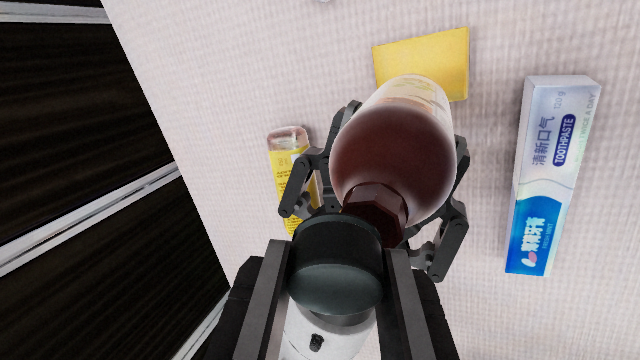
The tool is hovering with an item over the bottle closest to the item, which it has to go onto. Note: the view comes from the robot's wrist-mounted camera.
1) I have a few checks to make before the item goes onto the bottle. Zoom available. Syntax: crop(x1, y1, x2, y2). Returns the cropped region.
crop(260, 160, 450, 350)
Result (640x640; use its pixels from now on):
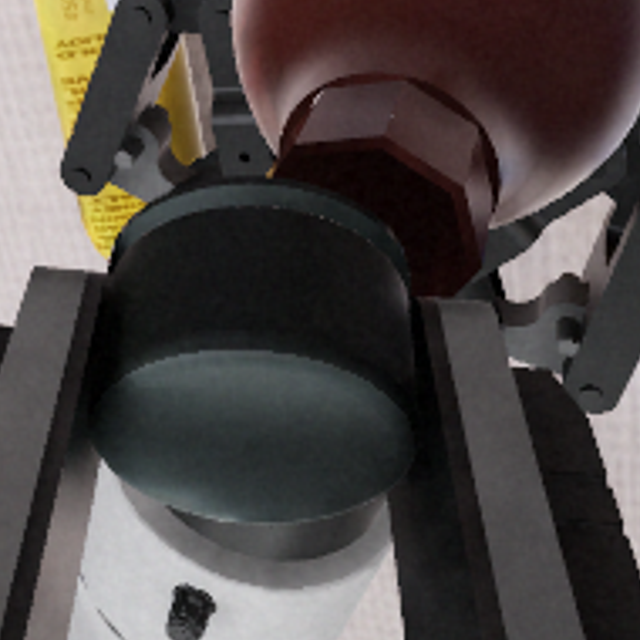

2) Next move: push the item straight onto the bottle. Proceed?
Not yet. Tilt the item's rear end 16° left and 9° towards the camera, pivoting on its leading end. Shift the item 8.1 mm right and 4.2 mm towards the camera. Then slide it straight on.

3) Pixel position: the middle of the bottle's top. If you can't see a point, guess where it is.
(363, 234)

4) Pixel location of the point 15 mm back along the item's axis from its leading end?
(251, 419)

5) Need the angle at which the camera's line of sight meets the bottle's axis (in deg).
37°

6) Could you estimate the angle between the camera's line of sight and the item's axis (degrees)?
52°

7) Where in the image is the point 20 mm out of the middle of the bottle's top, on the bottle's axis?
(320, 370)

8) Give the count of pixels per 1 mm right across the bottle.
10.0

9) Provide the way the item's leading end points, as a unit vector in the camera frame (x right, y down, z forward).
[0.08, -0.63, 0.77]

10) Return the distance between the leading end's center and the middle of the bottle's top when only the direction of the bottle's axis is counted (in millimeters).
8.0 mm

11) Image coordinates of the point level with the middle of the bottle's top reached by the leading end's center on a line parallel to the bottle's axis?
(278, 234)
